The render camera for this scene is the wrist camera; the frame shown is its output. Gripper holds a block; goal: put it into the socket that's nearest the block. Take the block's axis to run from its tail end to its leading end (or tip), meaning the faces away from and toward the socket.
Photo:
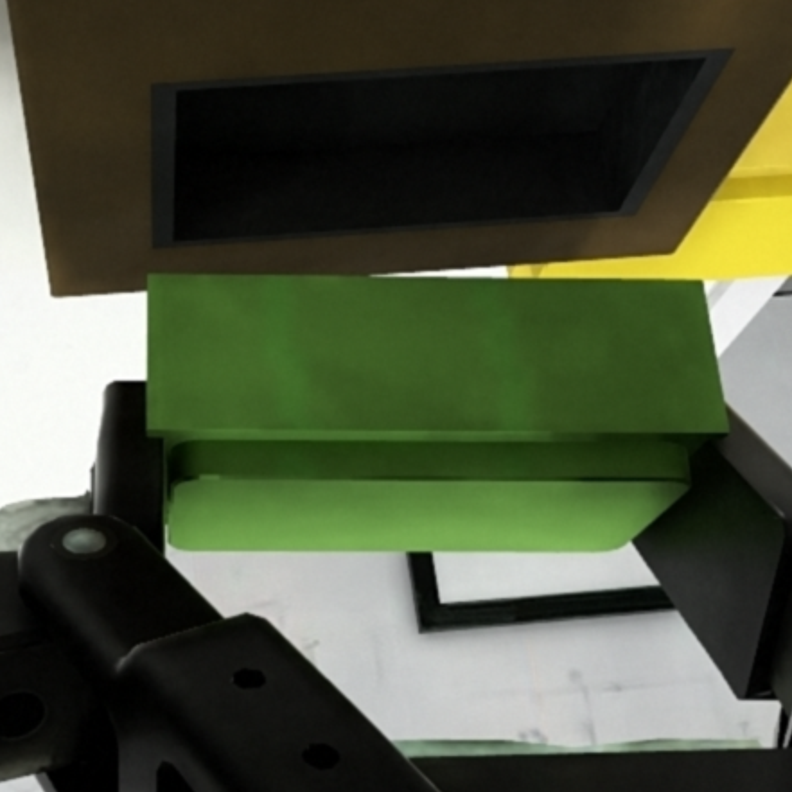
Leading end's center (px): (401, 339)
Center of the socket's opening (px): (419, 156)
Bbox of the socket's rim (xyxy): [173, 57, 707, 241]
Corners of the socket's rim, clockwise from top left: (176, 90), (707, 57), (618, 211), (173, 241)
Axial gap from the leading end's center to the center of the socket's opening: 25.3 mm
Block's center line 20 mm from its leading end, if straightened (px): (427, 486)
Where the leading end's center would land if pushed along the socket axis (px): (371, 173)

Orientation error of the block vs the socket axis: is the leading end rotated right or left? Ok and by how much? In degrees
Right, 5 deg

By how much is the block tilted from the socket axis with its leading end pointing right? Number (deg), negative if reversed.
5

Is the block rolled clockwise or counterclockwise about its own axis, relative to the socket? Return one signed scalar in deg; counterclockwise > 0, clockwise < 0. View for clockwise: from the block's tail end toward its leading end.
-1

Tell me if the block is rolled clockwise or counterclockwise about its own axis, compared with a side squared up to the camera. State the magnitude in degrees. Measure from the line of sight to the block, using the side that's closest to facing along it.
Clockwise, 13 deg

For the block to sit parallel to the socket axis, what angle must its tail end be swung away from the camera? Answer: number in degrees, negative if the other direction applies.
0

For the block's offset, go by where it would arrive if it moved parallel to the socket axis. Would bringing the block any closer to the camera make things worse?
No

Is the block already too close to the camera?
No
